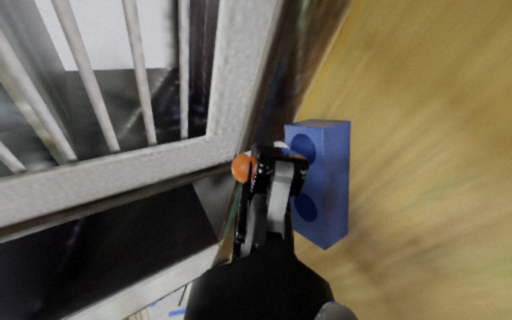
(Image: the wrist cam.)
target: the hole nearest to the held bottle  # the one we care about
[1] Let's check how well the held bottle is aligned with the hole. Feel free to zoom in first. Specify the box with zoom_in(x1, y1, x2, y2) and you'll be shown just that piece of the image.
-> zoom_in(220, 90, 350, 220)
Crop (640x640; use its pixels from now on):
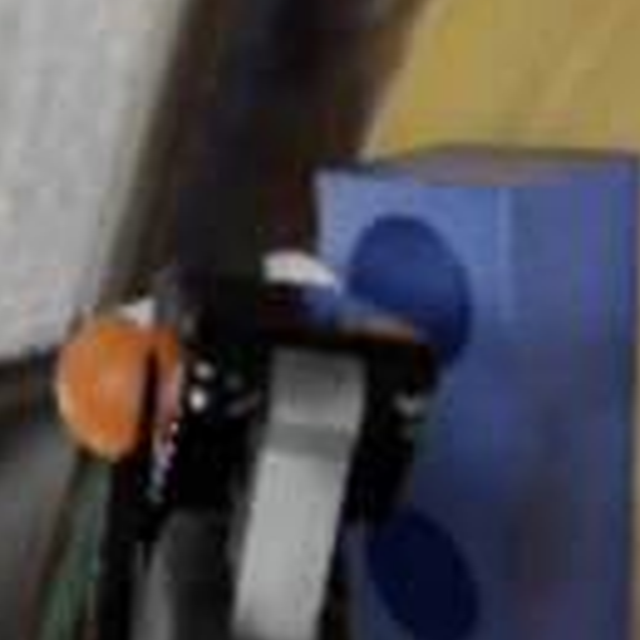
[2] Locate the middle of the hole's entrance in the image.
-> (406, 297)
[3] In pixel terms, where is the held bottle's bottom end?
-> (303, 329)
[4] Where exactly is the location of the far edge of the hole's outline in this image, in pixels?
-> (353, 314)
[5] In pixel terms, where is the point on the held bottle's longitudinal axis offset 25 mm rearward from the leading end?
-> (214, 357)
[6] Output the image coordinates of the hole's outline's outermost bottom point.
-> (432, 378)
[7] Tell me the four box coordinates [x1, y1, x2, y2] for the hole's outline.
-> [348, 214, 472, 378]
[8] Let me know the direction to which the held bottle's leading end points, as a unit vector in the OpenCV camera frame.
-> [0.80, -0.24, 0.55]
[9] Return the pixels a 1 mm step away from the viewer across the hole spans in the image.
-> 3.0
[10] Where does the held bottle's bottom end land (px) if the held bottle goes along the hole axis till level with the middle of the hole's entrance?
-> (394, 300)
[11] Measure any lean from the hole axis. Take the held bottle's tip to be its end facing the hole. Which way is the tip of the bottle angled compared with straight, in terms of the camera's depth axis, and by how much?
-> Away from the camera, 3°
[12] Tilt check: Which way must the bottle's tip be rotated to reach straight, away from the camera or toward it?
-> The tip must be rotated 3° toward the camera.
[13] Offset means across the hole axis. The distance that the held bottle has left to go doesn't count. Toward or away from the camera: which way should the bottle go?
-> Toward the camera
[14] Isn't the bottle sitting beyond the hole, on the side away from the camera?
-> Yes
